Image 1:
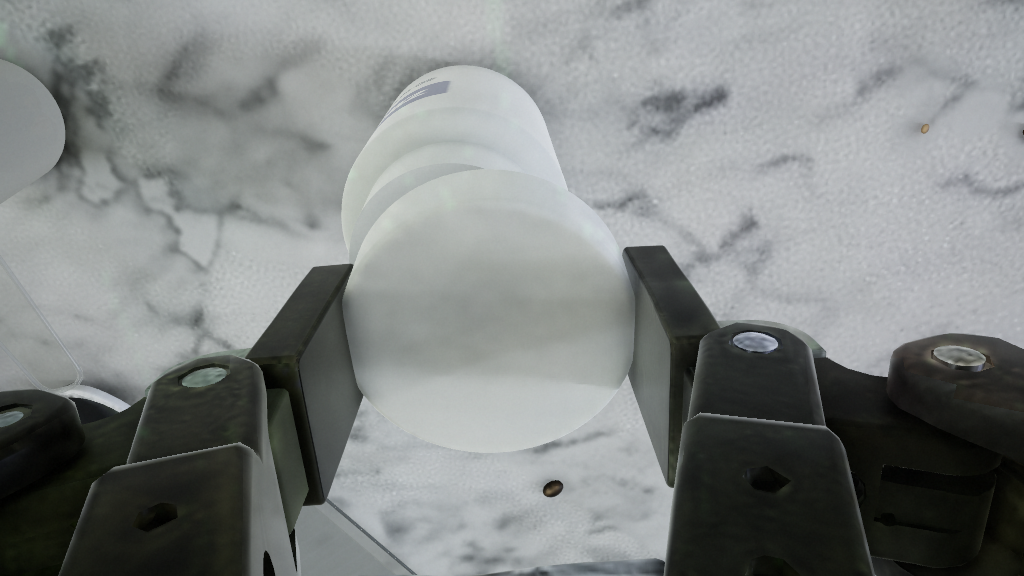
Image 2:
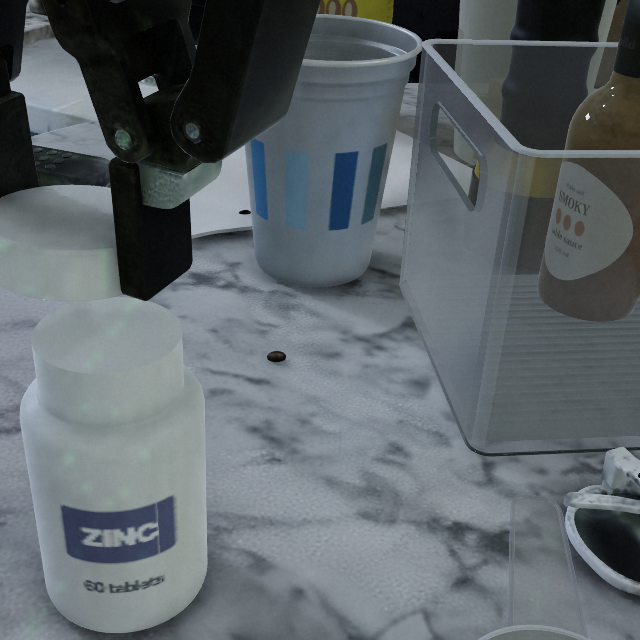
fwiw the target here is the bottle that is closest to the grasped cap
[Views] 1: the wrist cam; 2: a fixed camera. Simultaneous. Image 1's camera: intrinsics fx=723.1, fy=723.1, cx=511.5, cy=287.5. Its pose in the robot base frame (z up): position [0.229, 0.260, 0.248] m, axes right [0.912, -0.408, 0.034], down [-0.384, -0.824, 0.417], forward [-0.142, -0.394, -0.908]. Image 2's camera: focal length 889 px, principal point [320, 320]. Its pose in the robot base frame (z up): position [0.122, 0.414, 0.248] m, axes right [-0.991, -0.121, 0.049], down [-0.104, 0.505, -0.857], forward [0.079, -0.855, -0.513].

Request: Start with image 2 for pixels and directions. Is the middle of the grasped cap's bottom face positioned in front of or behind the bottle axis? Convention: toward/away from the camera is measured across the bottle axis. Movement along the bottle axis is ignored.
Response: Behind
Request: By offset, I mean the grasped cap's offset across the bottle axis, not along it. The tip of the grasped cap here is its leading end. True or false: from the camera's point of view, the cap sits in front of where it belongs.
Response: False
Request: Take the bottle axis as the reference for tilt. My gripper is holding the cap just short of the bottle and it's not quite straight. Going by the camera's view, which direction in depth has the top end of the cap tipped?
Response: Away from the camera
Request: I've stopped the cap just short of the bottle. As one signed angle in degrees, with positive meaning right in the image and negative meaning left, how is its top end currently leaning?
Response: 3°
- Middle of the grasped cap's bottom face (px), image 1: [490, 298]
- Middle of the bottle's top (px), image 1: [452, 263]
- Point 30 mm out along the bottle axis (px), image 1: [445, 335]
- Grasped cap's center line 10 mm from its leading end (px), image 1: [490, 329]
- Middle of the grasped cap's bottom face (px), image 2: [76, 261]
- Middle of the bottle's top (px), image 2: [107, 332]
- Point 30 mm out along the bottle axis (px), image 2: [99, 233]
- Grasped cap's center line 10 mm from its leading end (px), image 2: [75, 227]
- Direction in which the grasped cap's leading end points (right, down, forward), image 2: [-0.09, 0.88, 0.46]
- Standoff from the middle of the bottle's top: 20.3 mm
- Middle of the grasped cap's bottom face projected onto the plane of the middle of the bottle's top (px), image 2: [83, 326]
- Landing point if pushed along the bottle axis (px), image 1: [489, 254]
